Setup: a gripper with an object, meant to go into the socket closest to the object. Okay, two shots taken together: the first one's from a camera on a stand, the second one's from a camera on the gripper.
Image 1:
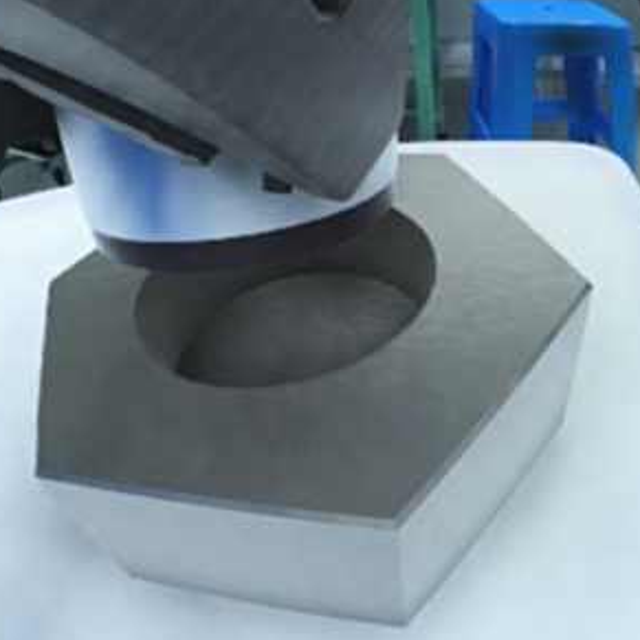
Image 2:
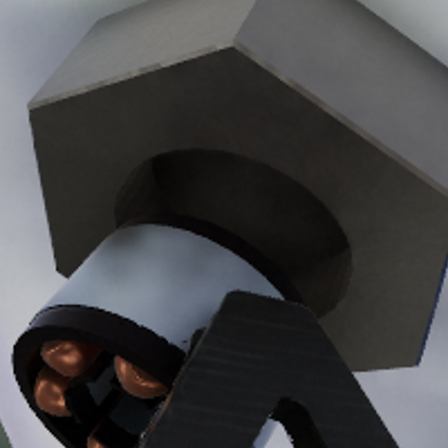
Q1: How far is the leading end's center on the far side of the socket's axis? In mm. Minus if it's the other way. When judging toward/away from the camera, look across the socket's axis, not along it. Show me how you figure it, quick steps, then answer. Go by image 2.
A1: Image 2: leading end at (205, 307), socket at (229, 247)
Image 1: leading end at (241, 197), socket at (279, 271)
Let g be the gap along the axis, d the offset away from image 2's camera, and s the offset to the right in image 2
s ≈ 0.5 mm
In image 2 it looks 9.7 mm out along the axis: 0.76 g + 0.65 d = 9.7
In image 1 it looks -2.0 mm across the axis (right is positive): -0.77 d - 0.64 s = -2.0
Solving: g = 10.9 mm, d = 2.2 mm
Answer: 2.2
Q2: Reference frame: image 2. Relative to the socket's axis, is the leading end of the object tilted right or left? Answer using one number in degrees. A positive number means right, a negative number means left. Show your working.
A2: Leading end at (205, 307)
20 mm back along its center line: (135, 403)
If it were straight, that would be at (155, 415)
The difference has a component of 23.1 px left
At about 7.5 px/mm, that's 23.1 / 7.5 = 3.1 mm
Its rear end leans asin(3.1 / 20) = 9° that way, so its leading end points right
Answer: 9
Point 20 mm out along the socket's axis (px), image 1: (239, 124)
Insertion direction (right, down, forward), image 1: [0.20, 0.64, 0.74]
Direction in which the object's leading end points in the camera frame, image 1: [0.11, 0.74, 0.67]
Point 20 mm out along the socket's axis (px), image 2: (183, 345)
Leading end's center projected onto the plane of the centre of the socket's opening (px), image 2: (228, 256)
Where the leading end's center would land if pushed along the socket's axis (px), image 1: (262, 271)
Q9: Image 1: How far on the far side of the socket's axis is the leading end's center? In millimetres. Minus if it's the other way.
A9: 1.1
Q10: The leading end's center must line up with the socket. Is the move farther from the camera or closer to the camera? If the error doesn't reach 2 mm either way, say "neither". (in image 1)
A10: neither
